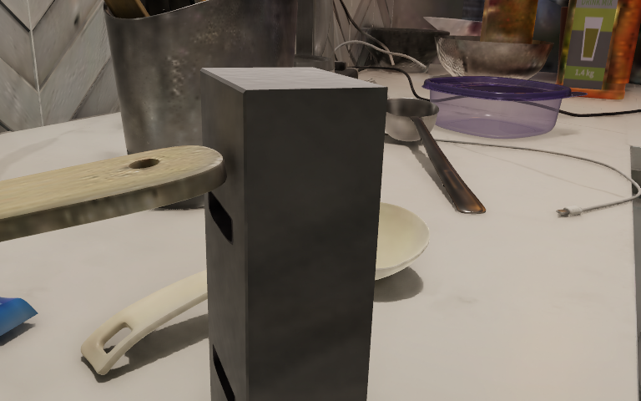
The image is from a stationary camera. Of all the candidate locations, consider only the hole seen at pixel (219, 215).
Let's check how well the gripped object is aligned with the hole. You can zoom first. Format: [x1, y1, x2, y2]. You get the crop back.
[0, 0, 350, 350]
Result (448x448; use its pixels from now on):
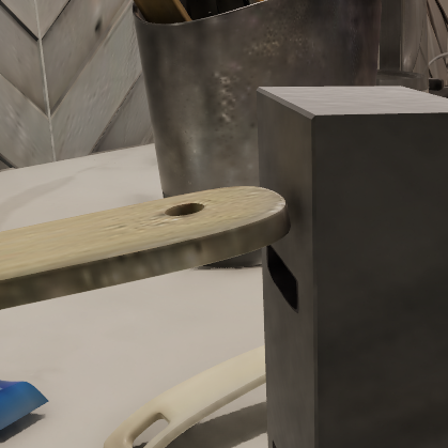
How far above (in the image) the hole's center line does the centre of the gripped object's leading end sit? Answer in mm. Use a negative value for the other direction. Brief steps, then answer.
Leading end at (284, 208), hole at (281, 276)
Gap along the axis ≈ 1.6 mm
Pushed straight in, it lands at (292, 207)
Its miss has a component of 67.4 px up in the image
Scale that way ≈ 4.84 px/mm
Offset = 67.4 / 4.84 = 13.9 mm
Final answer: 13.9
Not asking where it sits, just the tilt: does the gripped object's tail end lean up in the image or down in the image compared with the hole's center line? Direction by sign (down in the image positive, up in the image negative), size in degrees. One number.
9
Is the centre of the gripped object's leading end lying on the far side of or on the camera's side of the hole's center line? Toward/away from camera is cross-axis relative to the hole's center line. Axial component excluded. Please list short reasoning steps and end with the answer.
Leading end at (284, 208), hole at (281, 276)
Gap along the axis ≈ 1.6 mm
Pushed straight in, it lands at (292, 207)
Its miss has a component of 16.9 px towards the camera
Scale that way ≈ 1.04 px/mm
Offset = 16.9 / 1.04 = 16.2 mm
Final answer: camera's side
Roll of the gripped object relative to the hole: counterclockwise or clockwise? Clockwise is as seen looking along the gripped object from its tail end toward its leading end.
clockwise
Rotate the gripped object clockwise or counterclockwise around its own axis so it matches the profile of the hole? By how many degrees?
2° counterclockwise
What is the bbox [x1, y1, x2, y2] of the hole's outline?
[267, 244, 297, 308]
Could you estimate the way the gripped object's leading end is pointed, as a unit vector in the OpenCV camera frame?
[0.89, -0.25, 0.37]
